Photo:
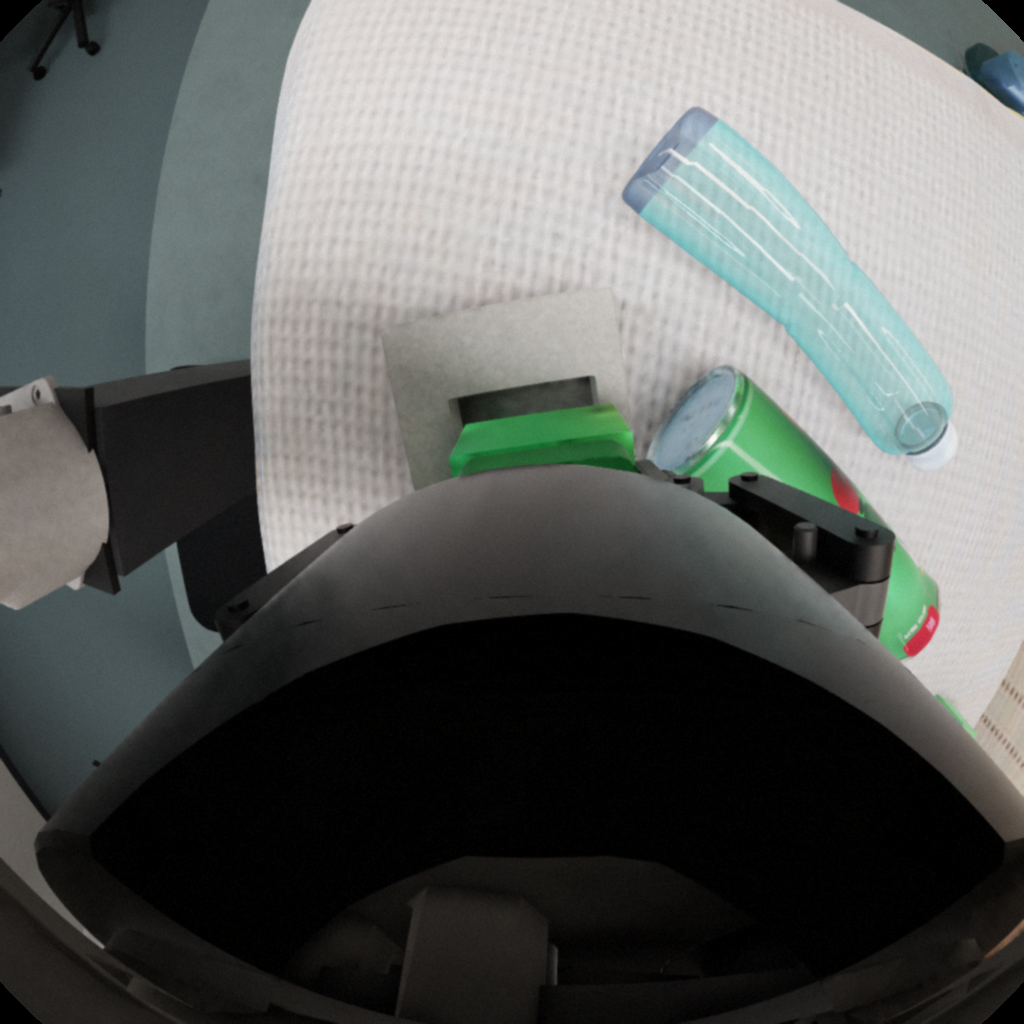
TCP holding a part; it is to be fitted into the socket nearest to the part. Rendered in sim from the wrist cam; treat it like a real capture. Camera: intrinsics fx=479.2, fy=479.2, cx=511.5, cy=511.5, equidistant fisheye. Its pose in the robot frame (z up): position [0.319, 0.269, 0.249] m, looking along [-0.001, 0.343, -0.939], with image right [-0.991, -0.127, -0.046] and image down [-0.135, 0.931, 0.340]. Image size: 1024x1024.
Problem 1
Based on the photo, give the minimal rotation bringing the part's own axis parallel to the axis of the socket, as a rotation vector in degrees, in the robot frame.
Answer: [6, 1, 0]

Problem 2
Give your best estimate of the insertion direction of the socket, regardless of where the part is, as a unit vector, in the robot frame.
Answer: [0.00, 0.00, -1.00]

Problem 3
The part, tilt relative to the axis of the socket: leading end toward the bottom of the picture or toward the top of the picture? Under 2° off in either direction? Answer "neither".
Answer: up

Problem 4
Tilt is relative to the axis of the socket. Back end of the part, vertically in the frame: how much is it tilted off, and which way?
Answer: 6°, down

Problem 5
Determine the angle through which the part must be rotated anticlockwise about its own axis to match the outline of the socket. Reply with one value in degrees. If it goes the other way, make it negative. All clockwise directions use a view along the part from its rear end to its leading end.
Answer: +1

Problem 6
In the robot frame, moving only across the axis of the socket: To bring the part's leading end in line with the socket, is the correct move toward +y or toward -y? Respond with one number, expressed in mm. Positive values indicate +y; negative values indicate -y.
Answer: -9

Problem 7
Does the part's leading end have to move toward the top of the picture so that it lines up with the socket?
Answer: yes

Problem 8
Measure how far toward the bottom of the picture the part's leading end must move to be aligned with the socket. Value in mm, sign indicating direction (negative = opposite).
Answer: -10
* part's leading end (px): (549, 482)
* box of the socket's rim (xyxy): [447, 375, 612, 535]
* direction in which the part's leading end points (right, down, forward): [0.04, -0.44, 0.90]
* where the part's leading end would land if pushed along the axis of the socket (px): (548, 479)
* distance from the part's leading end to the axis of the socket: 12 mm
